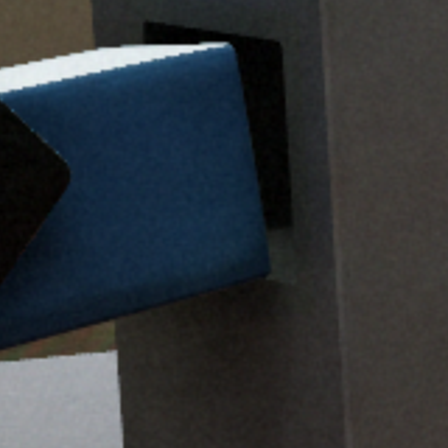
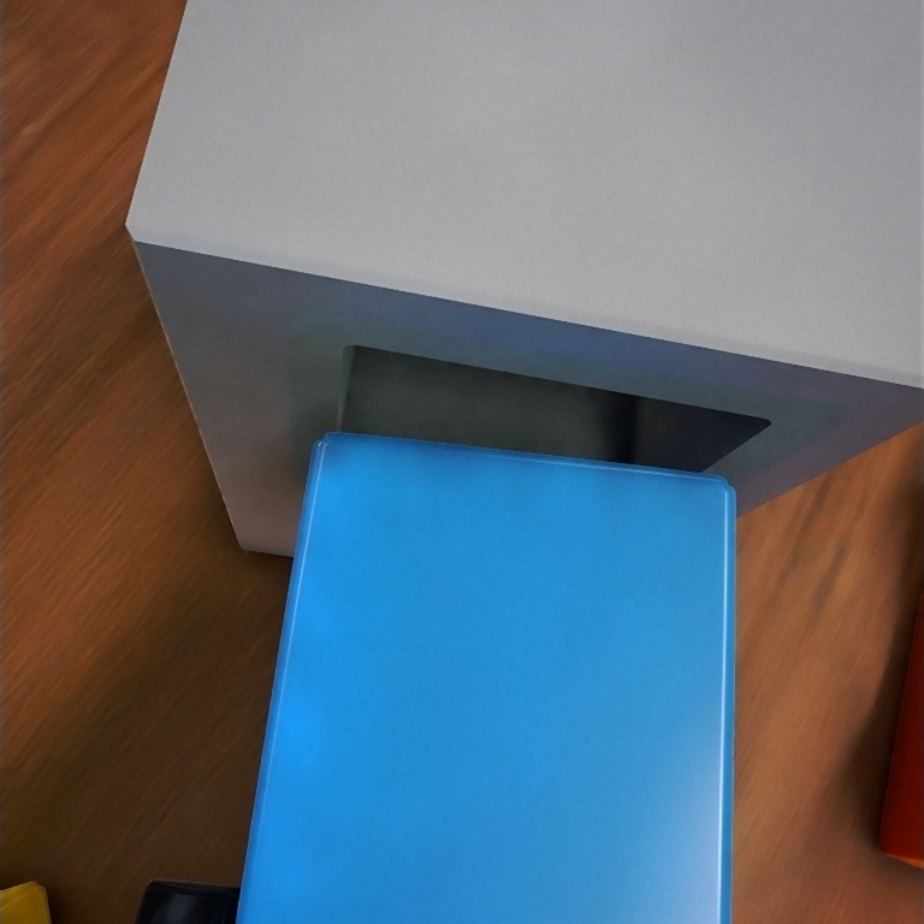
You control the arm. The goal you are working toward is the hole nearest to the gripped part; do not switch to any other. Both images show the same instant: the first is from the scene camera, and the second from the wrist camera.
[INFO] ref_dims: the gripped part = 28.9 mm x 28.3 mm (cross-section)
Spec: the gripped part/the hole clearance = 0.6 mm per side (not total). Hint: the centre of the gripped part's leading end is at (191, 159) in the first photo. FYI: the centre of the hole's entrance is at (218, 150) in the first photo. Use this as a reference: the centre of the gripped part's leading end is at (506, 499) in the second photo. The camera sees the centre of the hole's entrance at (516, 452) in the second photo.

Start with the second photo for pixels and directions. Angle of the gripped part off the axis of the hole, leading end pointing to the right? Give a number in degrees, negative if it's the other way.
-1
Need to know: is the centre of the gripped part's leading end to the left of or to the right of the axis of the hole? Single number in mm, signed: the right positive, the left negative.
-0.4
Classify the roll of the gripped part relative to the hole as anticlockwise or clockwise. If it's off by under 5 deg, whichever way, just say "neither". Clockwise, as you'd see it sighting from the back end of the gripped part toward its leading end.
anticlockwise
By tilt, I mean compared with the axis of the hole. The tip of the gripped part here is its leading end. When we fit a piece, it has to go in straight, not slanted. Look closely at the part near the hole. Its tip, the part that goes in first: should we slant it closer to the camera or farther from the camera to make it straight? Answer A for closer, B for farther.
B
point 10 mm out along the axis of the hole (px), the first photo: (150, 163)
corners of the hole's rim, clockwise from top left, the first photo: (142, 20), (281, 40), (296, 285), (158, 253)
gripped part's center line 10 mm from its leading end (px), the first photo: (123, 175)
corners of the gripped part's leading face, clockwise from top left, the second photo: (312, 423), (743, 473), (637, 550), (346, 517)
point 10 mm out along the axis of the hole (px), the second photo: (504, 572)
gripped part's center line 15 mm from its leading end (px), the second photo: (489, 689)
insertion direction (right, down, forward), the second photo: [0.12, -0.94, 0.32]
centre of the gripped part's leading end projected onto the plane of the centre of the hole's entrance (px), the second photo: (511, 454)
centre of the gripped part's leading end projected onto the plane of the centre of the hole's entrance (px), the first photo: (217, 154)
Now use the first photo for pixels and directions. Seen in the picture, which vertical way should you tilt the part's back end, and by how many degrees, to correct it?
Up, 3°
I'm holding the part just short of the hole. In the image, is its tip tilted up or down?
Up
